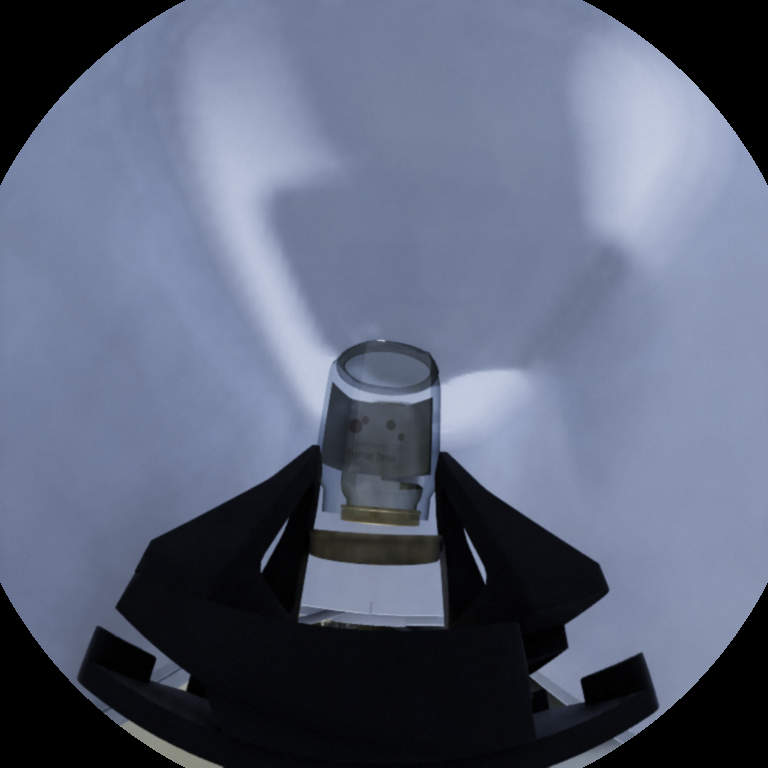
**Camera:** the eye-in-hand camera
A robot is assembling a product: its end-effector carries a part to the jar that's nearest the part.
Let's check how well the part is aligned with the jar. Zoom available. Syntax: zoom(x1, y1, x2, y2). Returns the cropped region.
zoom(290, 410, 500, 620)
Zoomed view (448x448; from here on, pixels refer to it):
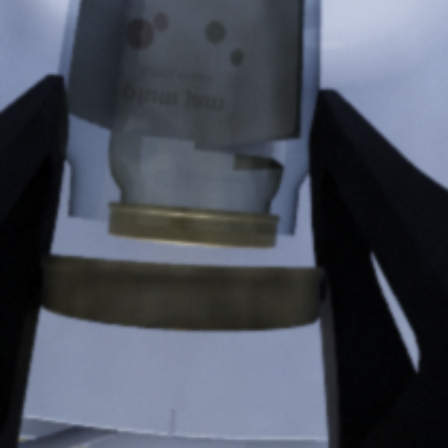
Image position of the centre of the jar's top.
[181, 229]
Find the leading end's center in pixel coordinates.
[182, 265]
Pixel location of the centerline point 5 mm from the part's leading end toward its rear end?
[180, 293]
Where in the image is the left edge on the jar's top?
[68, 216]
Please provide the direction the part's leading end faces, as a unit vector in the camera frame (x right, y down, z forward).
[0.04, -0.87, 0.49]
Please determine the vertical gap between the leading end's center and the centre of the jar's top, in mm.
6
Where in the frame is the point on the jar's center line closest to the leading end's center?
[178, 263]
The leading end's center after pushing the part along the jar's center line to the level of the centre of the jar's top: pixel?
[185, 229]
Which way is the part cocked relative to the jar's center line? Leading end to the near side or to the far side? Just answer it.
Far side
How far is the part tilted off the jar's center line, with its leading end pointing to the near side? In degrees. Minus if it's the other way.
-4
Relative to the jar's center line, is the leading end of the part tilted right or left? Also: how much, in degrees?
2° left
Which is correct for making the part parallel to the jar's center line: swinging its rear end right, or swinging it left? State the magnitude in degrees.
2° left
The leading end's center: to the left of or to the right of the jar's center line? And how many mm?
1 mm right
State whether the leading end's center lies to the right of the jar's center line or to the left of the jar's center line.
Right
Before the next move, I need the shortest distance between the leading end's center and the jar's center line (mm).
7
